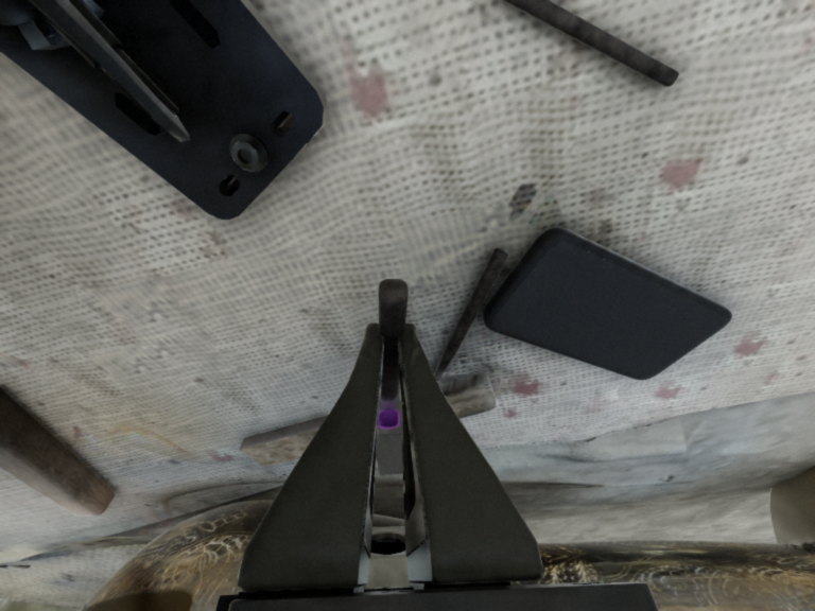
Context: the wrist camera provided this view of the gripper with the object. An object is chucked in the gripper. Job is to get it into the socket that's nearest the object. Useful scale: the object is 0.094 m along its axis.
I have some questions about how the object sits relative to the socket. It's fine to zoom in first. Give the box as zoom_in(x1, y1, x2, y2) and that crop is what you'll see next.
zoom_in(320, 340, 430, 450)
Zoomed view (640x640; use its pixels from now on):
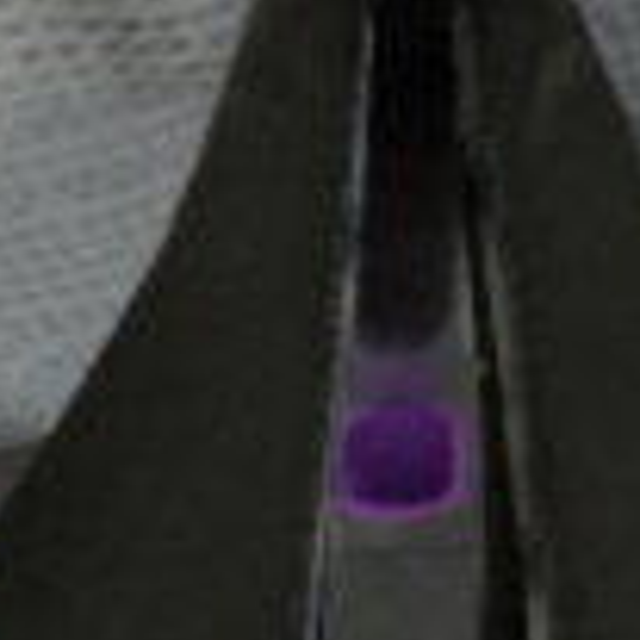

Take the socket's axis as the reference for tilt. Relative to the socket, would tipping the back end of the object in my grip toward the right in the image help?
No

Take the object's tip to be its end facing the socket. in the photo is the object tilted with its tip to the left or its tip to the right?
left

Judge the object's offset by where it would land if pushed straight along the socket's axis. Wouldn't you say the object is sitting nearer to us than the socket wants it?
No

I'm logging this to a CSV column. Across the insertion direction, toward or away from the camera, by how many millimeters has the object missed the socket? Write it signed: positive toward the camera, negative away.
-3

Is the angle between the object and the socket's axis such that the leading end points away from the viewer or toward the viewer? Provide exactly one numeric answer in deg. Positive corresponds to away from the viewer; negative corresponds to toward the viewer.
13

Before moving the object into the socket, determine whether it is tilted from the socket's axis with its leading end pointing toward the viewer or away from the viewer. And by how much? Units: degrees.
13° away
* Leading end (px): (394, 399)
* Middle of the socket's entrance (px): (399, 457)
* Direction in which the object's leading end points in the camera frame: [-0.06, 0.63, 0.77]
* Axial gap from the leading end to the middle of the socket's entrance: 5 mm
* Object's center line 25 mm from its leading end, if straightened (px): (370, 220)
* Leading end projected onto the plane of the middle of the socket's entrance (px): (399, 429)
